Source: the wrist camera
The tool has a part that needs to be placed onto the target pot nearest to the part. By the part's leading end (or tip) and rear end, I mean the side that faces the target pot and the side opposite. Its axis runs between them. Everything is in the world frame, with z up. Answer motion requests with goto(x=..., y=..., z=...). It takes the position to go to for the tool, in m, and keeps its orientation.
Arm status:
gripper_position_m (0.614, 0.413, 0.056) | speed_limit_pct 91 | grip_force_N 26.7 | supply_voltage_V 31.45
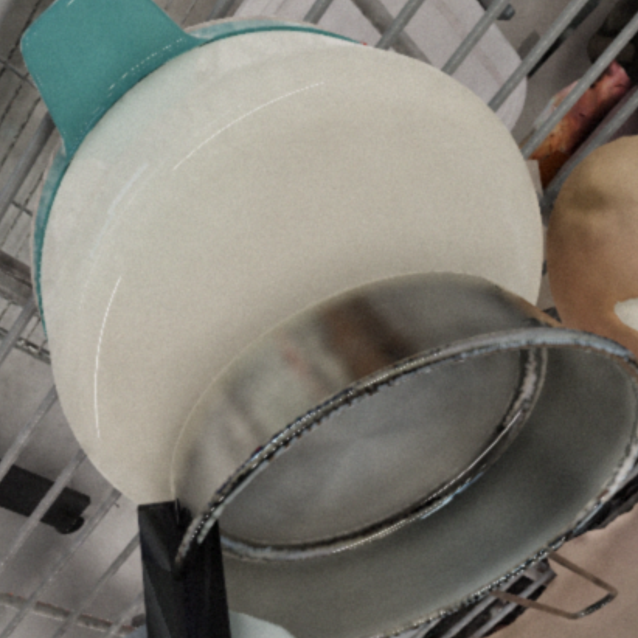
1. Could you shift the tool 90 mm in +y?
goto(x=0.614, y=0.503, z=0.056)
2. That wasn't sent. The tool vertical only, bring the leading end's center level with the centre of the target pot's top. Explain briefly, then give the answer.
Now at (0.614, 0.413, 0.056)
Move by (0.000, 0.000, -0.013)
x: 0.614 + 0.000 = 0.614
y: 0.413 + 0.000 = 0.413
z: 0.056 - 0.013 = 0.043
=> goto(x=0.614, y=0.413, z=0.043)
